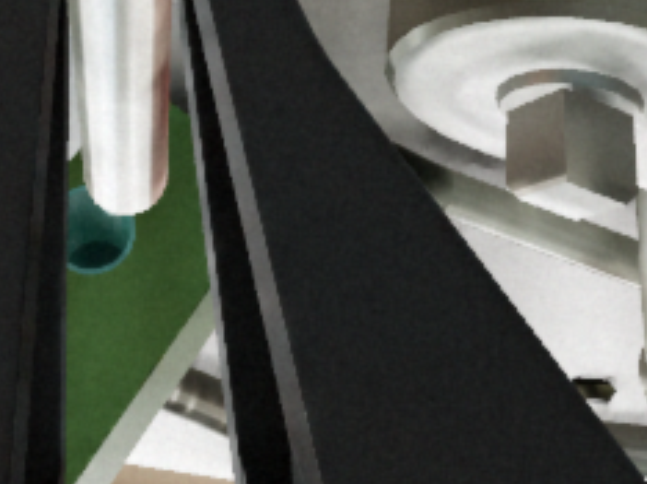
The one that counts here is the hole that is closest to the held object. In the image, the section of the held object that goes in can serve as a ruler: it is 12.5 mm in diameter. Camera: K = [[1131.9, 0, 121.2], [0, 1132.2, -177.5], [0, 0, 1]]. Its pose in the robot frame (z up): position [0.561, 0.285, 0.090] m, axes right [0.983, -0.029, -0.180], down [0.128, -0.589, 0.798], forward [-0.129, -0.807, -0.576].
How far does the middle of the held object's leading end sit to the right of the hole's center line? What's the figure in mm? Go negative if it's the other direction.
6.5
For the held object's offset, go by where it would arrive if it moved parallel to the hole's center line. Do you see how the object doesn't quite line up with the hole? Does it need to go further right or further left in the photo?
It needs to go further left.
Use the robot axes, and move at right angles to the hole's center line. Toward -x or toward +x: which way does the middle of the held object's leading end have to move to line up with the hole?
-x
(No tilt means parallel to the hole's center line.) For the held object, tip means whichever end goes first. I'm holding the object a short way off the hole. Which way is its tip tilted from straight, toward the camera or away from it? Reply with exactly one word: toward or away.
toward
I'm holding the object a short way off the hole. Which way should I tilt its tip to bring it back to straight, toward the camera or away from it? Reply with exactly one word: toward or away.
away
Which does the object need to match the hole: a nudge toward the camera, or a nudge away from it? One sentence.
It needs a nudge away from the camera.
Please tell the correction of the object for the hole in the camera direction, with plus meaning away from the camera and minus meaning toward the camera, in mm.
+5.2 mm
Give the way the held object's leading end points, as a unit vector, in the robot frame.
[0.01, -0.99, 0.11]
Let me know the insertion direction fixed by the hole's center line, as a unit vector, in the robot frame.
[-0.01, -1.00, 0.00]
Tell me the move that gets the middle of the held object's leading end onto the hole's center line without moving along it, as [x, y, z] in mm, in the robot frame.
[-7.7, 0.1, -3.3]
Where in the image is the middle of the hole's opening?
(91, 228)
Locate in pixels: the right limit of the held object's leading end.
(167, 174)
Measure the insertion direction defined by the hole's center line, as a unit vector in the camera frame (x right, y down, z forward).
[0.02, 0.59, 0.81]
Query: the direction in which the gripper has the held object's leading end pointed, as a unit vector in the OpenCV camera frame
[0.02, 0.67, 0.74]
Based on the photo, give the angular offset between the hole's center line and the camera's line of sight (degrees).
16°
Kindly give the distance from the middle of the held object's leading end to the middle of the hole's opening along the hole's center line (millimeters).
41.1 mm
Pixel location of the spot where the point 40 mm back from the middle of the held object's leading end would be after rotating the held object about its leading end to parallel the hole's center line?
(121, 70)
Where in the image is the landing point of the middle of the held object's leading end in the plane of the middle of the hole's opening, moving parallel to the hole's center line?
(129, 254)
